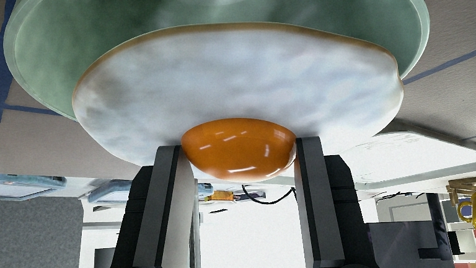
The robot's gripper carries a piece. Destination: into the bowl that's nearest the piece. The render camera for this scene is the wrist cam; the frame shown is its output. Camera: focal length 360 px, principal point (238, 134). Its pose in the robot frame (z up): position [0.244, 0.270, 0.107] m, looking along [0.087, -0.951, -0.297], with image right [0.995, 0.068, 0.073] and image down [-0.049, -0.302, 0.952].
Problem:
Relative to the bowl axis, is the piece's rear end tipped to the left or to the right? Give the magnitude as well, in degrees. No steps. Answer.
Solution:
2 deg left
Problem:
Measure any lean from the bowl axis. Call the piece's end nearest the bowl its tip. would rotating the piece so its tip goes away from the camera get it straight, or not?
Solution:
no
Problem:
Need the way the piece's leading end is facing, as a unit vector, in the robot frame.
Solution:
[0.04, -0.10, -0.99]
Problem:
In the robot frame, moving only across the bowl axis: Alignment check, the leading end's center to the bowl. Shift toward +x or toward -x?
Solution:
-x
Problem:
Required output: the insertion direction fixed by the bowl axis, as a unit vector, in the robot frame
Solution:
[0.00, 0.00, -1.00]
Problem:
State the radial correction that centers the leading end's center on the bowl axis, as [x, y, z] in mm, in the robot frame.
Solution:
[-4.7, -0.3, 0.0]
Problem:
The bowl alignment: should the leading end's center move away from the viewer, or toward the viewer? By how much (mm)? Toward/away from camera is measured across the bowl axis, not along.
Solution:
0 mm
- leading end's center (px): (241, 119)
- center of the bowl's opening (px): (223, 87)
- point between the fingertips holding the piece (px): (241, 175)
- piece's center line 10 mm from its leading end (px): (242, 149)
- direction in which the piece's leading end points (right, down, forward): [-0.04, -0.92, 0.40]
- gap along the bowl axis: 11 mm
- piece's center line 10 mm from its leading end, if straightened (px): (243, 150)
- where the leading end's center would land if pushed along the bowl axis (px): (238, 86)
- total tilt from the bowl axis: 6 deg
